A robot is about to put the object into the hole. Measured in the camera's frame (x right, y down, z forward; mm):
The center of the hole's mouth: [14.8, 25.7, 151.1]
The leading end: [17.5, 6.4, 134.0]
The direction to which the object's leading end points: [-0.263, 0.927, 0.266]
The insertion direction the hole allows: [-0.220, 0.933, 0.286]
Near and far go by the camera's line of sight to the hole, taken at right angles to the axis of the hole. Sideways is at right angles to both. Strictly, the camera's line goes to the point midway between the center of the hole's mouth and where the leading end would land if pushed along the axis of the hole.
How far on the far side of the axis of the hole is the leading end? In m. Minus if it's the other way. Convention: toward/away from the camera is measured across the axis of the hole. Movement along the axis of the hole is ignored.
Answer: -0.0110

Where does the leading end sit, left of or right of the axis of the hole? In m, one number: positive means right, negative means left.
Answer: -0.0002

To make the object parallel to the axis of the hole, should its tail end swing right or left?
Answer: left

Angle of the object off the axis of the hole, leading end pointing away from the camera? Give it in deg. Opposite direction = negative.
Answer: -2
